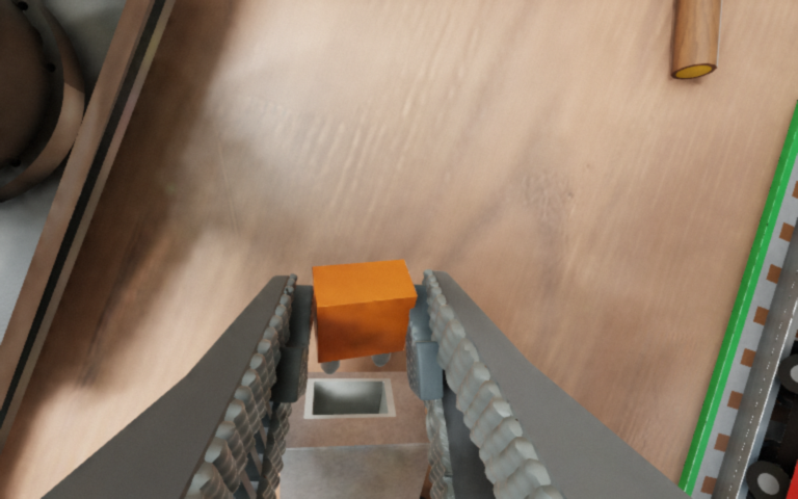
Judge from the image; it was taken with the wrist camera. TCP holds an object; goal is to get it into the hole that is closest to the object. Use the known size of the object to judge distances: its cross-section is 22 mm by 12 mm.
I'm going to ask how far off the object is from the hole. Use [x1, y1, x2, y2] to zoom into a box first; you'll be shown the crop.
[180, 189, 490, 499]
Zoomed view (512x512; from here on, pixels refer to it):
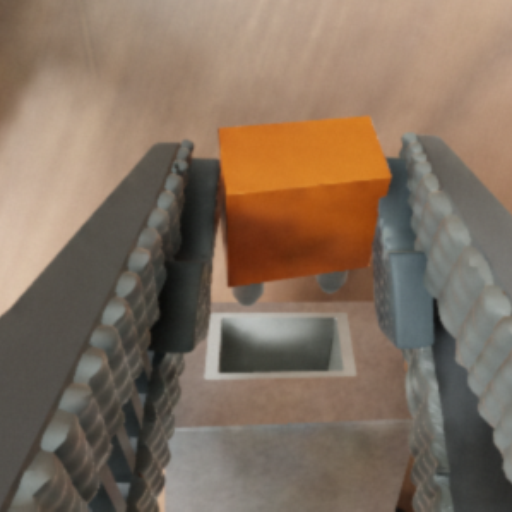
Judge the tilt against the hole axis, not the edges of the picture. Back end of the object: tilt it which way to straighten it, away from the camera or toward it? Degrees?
Away from the camera, 16°
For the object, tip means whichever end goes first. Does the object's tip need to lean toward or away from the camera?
It needs to lean toward the camera.
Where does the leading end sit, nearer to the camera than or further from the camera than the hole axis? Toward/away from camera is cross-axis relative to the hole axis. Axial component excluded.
nearer
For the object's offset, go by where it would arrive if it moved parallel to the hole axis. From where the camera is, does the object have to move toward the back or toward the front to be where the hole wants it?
back
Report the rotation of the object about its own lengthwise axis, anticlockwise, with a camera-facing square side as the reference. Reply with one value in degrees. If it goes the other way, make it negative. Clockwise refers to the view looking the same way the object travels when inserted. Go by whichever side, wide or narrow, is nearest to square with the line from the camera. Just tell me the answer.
15
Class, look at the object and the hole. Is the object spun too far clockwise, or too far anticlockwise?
anticlockwise
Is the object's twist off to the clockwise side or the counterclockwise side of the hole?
counterclockwise
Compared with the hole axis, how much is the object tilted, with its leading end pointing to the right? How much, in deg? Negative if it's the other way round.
0
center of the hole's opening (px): [281, 343]
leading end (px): [289, 291]
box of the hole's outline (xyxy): [217, 317, 343, 373]
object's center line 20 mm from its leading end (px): [296, 222]
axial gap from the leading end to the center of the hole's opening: 0.017 m
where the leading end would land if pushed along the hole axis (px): [281, 359]
